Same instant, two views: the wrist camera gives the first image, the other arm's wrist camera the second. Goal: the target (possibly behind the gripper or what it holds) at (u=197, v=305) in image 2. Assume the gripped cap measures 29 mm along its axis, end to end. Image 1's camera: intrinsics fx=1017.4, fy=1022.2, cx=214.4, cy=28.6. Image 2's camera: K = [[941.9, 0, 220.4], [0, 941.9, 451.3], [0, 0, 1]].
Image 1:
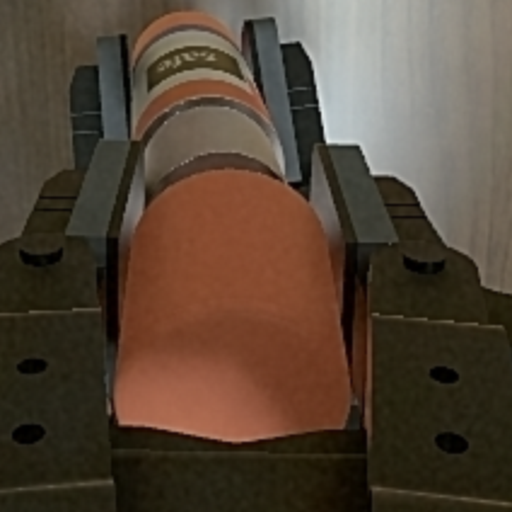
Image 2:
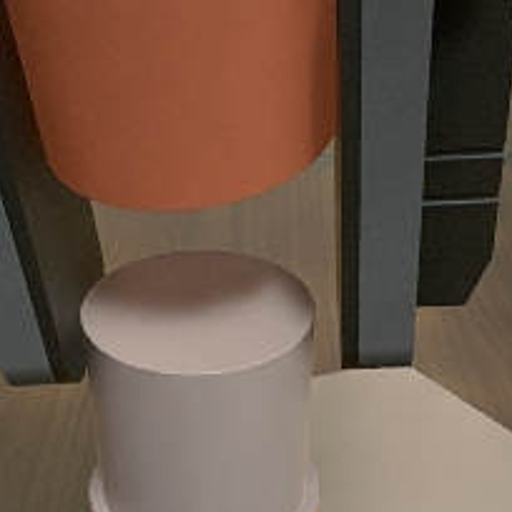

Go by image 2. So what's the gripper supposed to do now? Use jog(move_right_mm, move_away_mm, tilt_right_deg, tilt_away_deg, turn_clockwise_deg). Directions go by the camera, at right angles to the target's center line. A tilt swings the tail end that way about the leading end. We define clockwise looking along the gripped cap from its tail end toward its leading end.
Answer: jog(0.1, -3.1, 5, 8, 0)
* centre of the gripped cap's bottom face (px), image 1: [229, 255]
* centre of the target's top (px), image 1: [220, 225]
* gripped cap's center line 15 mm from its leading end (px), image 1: [230, 326]
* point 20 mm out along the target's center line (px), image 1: [233, 286]
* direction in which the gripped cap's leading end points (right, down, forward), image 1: [0.00, -0.37, 0.93]
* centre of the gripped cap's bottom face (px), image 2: [190, 125]
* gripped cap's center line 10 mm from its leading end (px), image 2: [175, 17]
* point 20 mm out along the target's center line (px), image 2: [190, 108]
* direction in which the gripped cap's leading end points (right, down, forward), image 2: [0.10, 0.65, 0.75]
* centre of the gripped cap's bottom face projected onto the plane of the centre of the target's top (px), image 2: [196, 289]
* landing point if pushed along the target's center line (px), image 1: [218, 206]
